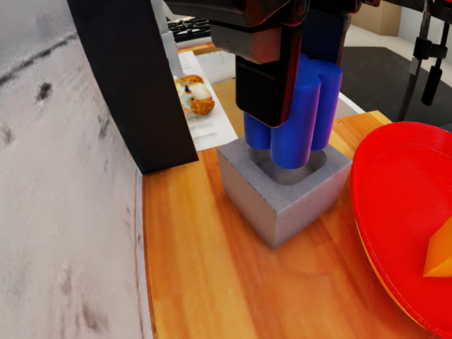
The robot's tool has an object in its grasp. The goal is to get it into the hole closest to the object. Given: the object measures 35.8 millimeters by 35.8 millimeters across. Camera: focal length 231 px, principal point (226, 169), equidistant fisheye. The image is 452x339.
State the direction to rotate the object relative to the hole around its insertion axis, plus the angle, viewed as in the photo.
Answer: clockwise, 7°
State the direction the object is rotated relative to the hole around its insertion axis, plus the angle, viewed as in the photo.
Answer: counterclockwise, 7°
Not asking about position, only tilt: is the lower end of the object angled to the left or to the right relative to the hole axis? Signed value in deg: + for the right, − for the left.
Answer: -1
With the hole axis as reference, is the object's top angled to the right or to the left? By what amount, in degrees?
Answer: Right, 1°
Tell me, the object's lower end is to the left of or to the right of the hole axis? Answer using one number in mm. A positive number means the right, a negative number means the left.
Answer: -0.7
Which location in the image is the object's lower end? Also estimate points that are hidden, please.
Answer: (287, 138)
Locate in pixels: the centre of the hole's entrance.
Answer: (287, 154)
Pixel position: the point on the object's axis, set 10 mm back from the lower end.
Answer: (288, 122)
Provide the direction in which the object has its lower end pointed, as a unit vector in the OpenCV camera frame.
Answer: [0.10, 0.68, 0.72]
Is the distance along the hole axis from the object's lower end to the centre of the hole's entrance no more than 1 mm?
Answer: No
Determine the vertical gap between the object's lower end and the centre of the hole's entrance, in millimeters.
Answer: 11.1 mm
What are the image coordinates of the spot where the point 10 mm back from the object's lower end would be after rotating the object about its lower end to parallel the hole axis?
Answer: (288, 121)
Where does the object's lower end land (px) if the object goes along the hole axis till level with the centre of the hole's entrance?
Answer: (286, 154)
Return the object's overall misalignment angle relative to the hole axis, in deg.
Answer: 1°
